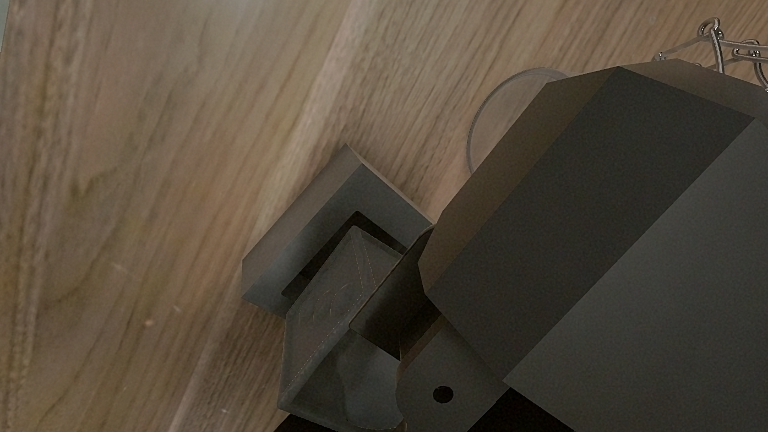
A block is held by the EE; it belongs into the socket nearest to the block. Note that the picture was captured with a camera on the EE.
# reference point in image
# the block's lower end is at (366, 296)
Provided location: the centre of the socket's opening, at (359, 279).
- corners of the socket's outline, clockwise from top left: (356, 209), (430, 266), (361, 337), (279, 293)
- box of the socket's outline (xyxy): [279, 209, 430, 337]
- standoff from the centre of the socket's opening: 13 mm
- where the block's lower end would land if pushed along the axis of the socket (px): (359, 280)
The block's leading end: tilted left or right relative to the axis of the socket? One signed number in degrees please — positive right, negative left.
5
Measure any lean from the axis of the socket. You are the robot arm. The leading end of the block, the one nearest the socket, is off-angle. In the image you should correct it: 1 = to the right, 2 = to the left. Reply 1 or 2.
2
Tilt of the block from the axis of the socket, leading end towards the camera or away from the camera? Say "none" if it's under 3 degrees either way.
away
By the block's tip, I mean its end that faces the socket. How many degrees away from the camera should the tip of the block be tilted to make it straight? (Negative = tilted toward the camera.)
-8°
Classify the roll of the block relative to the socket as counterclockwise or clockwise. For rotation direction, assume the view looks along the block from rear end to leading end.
counterclockwise
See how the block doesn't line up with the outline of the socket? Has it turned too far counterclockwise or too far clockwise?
counterclockwise
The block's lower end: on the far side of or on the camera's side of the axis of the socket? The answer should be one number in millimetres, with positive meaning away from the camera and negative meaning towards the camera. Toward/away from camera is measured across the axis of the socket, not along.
1
